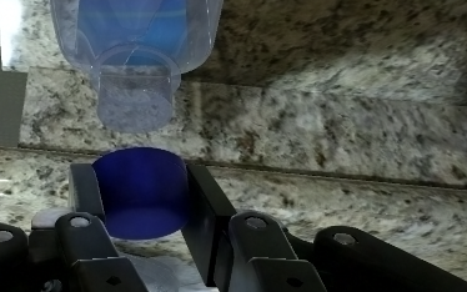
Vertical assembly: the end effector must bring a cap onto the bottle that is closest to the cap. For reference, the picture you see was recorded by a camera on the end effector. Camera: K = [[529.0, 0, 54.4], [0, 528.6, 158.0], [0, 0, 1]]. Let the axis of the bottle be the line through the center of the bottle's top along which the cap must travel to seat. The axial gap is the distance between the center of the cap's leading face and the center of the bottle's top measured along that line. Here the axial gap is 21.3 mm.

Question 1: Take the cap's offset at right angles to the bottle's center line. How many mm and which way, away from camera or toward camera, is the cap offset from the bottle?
2 mm away from the camera.
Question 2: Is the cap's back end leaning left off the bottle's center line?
no
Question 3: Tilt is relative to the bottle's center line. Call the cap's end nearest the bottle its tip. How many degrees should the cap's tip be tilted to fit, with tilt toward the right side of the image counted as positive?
5°
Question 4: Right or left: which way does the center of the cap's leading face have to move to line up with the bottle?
left
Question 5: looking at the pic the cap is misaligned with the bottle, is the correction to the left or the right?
to the left
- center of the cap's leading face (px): [136, 171]
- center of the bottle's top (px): [134, 112]
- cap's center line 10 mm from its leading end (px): [138, 199]
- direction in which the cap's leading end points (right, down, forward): [0.00, -0.85, 0.52]
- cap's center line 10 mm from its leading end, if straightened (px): [135, 200]
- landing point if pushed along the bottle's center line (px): [137, 117]
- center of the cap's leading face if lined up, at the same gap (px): [133, 168]
